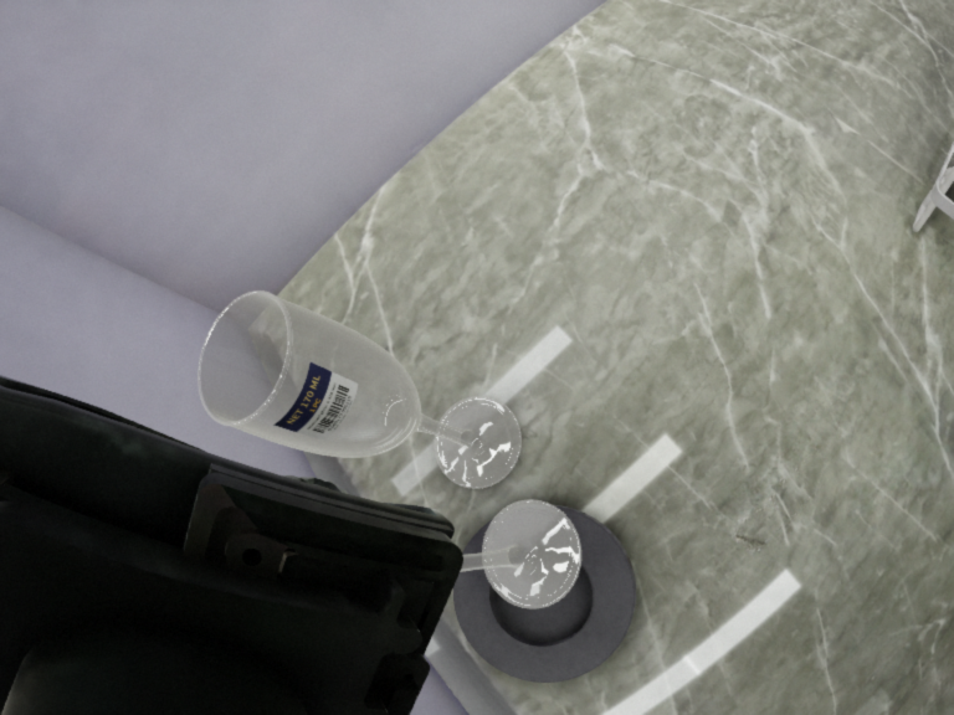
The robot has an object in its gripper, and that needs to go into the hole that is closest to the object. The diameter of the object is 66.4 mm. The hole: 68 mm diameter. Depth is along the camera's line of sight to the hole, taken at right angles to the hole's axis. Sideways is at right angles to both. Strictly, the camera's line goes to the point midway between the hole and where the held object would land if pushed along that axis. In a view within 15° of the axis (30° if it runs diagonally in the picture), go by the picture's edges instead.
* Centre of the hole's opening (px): x=539, y=596
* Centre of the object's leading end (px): x=530, y=554
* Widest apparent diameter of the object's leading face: 109 px
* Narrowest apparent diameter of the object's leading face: 98 px
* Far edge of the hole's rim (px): x=495, y=619
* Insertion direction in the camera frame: [0.36, 0.28, 0.89]
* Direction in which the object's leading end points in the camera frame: [0.56, 0.27, 0.78]
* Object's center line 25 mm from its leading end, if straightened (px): x=518, y=558
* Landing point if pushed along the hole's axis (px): x=539, y=550
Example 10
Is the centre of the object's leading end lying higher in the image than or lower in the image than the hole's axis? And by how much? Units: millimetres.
26 mm higher
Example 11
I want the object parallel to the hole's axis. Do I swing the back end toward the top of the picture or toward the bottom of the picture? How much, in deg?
8° down
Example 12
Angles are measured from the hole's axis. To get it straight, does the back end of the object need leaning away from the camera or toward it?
Toward the camera
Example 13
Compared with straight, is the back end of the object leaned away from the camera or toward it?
Away from the camera
